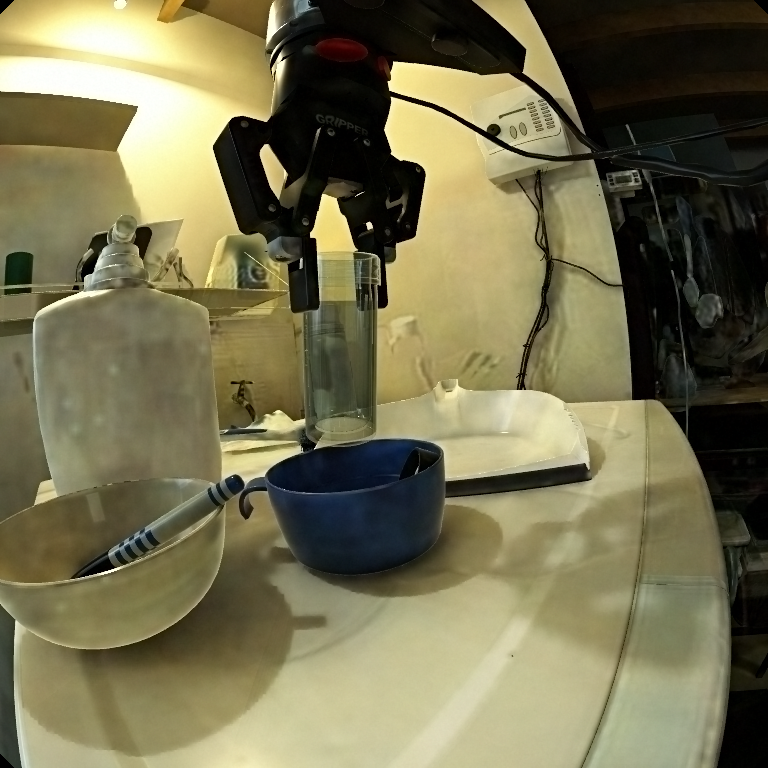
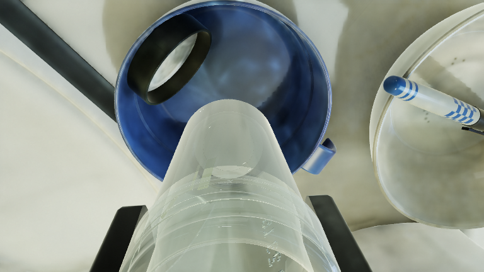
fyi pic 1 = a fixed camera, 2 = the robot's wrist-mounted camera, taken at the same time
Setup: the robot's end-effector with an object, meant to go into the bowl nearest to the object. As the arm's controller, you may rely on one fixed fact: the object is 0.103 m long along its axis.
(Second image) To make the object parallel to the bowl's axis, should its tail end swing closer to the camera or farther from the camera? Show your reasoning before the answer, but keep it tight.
If it were straight, the object would be seen about 31° from end-on
It's seen about 19° from end-on
Its tail end leans 31 - 19 = 12° closer to the camera, so its leading end points farther from the camera
Answer: farther
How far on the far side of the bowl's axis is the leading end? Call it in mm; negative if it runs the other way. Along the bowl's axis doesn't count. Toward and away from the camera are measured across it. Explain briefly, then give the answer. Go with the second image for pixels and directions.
The second image: leading end at (228, 142), bowl at (225, 115)
The first image: leading end at (341, 434), bowl at (353, 460)
Let g be the gap along the axis, d the offset away from the second image's camera, and s the offset to the right in the second image
s ≈ 1.2 mm
In the second image it looks 13.0 mm out along the axis: 0.44 g + 0.9 d - 0.01 s = 13.0
In the first image it looks 16.6 mm out along the axis: 0.97 g + 0.22 d - 0.14 s = 16.6
Solving: g = 15.8 mm, d = 6.8 mm
Answer: 6.8
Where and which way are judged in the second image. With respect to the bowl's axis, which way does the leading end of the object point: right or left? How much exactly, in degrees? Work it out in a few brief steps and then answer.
Leading end at (228, 142)
50 mm back along its center line: (229, 191)
If it were straight, that would be at (231, 217)
The difference has a component of 1.2 px left
At about 2.99 px/mm, that's 1.2 / 2.99 = 0.4 mm
Its tail end leans asin(0.4 / 50) = 0° that way
Answer: 0°
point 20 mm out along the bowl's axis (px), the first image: (348, 428)
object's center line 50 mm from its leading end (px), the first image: (339, 351)
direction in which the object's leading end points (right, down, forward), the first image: [-0.01, 0.98, 0.22]
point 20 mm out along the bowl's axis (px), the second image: (225, 134)
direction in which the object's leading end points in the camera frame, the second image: [-0.04, -0.30, 0.95]
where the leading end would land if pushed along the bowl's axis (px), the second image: (227, 127)
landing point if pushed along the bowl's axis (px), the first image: (345, 459)
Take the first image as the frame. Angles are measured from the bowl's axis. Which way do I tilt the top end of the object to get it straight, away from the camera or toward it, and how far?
Away from the camera, 10 degrees
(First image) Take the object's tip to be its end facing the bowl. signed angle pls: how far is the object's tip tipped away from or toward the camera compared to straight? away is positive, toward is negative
+10°
